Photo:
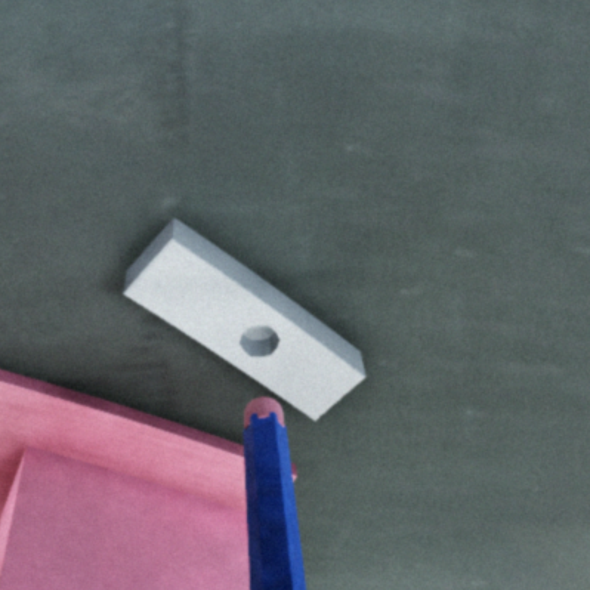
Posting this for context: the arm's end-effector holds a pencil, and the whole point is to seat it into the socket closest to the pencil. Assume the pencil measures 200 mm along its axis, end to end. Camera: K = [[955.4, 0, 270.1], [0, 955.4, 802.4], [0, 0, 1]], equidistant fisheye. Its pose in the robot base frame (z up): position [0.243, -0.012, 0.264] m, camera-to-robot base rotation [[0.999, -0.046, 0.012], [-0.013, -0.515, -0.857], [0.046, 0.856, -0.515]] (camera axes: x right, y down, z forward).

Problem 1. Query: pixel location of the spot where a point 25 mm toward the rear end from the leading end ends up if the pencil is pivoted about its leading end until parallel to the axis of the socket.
(267, 469)
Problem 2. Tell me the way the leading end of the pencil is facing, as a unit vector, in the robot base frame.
[0.00, -0.17, -0.99]
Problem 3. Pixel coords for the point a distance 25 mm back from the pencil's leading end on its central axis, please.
(266, 455)
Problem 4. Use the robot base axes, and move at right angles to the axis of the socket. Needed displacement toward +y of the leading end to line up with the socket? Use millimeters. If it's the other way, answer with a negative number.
2.6
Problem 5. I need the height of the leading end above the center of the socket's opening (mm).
33.6
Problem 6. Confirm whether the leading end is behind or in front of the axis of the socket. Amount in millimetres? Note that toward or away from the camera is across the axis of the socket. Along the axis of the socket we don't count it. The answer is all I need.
2.6 mm behind
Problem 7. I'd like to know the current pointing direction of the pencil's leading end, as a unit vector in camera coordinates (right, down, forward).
[-0.04, -0.76, 0.65]
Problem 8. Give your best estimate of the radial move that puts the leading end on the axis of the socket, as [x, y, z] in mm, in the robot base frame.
[0.3, 2.6, 0.0]
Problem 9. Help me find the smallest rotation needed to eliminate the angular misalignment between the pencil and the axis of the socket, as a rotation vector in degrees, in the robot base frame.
[10, 0, 0]
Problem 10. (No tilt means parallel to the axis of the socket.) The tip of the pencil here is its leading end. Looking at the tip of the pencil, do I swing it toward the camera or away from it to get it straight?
Toward
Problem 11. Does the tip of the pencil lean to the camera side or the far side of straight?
It leans to the far side, by 9.6°.
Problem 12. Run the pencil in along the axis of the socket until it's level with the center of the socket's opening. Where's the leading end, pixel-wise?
(258, 348)
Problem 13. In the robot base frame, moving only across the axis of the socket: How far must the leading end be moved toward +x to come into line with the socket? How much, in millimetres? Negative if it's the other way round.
0.3
